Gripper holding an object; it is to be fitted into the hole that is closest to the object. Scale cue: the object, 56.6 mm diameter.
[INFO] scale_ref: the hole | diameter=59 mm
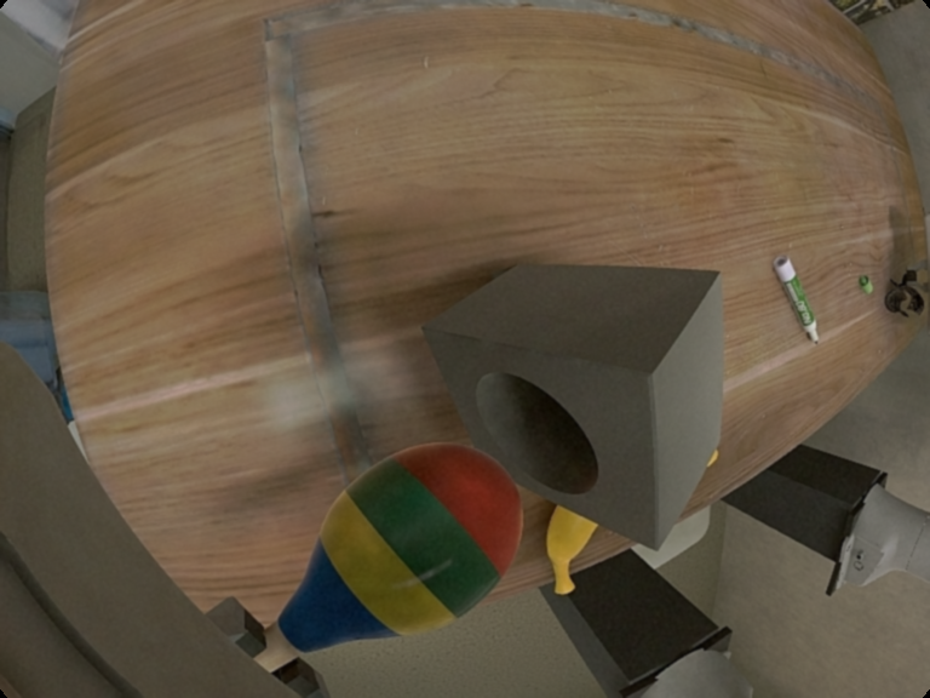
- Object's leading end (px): (501, 468)
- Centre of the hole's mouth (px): (532, 437)
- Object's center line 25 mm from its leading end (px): (447, 516)
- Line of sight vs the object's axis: 74°
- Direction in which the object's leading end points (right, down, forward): [0.73, -0.55, 0.40]
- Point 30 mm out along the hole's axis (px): (476, 491)
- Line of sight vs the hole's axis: 63°
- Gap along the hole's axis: 18.9 mm
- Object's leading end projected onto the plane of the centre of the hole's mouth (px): (535, 434)
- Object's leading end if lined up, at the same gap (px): (498, 471)

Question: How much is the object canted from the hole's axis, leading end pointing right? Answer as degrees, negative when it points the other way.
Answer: 1

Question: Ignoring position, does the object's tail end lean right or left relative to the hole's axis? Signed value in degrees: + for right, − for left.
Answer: -1

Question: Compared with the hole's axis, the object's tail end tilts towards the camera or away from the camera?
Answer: Away

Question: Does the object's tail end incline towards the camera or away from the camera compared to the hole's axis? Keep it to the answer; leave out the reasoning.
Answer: Away

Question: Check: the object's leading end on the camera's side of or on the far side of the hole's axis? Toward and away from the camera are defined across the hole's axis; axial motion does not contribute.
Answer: Camera's side
